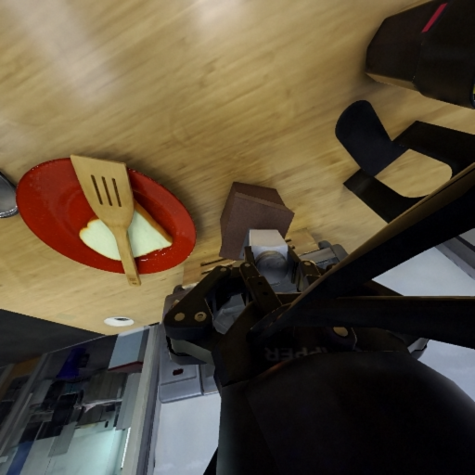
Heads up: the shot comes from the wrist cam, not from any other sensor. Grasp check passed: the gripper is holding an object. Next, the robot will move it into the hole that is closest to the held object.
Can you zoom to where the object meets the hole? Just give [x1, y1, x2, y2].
[180, 180, 300, 300]
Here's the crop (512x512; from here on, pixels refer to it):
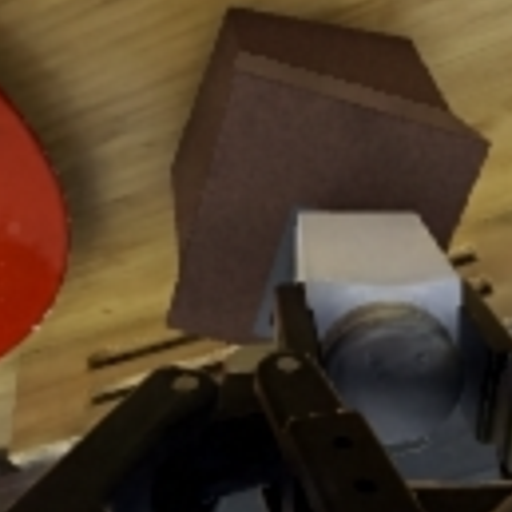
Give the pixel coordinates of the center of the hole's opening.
(341, 289)
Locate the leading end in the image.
(354, 268)
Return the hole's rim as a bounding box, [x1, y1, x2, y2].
[267, 219, 417, 354]
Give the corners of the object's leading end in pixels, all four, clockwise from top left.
(297, 211), (416, 211), (408, 321), (295, 321)
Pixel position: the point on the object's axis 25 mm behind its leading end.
(365, 303)
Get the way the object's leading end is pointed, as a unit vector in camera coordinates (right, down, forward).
[0.02, -0.34, 0.94]
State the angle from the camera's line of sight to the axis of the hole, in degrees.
25
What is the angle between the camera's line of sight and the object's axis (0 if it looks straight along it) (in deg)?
22
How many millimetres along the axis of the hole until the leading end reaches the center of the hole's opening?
Can't tell exactly at this size: probably 11 to 36 mm. A closer look would help.
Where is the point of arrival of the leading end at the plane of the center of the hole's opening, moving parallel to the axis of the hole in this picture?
(346, 243)
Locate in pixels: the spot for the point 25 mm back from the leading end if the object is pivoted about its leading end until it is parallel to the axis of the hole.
(365, 305)
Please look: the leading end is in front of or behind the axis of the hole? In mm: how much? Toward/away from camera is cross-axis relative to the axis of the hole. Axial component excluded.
15.0 mm in front
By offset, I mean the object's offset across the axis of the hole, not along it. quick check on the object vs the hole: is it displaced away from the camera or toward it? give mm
toward the camera, 15.0 mm
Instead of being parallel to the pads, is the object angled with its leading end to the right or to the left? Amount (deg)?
2° right
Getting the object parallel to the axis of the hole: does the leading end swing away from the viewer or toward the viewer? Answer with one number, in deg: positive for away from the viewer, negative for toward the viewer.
-2
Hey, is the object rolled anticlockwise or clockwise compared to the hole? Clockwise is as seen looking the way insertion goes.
Anticlockwise
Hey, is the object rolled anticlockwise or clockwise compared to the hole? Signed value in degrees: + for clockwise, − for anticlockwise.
-16
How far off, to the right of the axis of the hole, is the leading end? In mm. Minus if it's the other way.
5.6
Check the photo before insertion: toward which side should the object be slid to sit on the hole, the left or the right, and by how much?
The left, 5.6 mm
